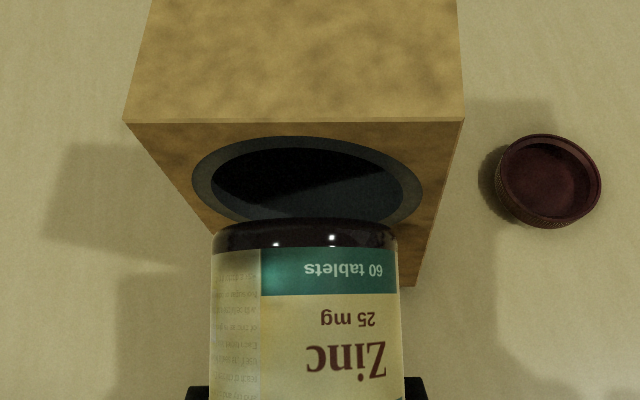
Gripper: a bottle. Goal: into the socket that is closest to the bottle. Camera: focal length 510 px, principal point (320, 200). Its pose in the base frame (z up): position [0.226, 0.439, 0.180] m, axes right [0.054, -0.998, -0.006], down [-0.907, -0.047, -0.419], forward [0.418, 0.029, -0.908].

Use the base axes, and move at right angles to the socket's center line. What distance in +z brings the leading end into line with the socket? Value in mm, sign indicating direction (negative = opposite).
7
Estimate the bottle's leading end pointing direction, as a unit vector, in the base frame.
[0.97, 0.07, 0.23]
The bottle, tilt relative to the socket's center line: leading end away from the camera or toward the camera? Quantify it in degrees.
13° toward
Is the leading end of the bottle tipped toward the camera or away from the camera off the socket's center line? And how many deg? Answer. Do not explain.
13° toward
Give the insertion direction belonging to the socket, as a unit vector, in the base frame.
[1.00, 0.00, 0.00]
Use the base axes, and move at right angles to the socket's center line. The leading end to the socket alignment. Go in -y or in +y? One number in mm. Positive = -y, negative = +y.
0
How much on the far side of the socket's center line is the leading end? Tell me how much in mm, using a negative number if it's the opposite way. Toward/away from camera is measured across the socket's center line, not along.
7
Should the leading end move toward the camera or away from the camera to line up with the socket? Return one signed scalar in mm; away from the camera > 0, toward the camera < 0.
-7
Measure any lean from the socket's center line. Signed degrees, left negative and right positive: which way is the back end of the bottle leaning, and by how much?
+5°
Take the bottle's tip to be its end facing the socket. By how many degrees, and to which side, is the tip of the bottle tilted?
5° to the left
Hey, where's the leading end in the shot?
(304, 229)
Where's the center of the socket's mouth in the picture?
(307, 196)
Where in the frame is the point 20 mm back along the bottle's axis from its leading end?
(305, 308)
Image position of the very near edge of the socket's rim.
(310, 148)
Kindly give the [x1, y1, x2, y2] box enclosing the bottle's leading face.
[215, 214, 392, 239]
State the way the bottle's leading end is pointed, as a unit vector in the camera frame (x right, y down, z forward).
[-0.02, -0.98, 0.20]
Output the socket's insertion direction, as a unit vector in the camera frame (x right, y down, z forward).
[0.05, -0.91, 0.42]
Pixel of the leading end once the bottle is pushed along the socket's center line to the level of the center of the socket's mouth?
(306, 208)
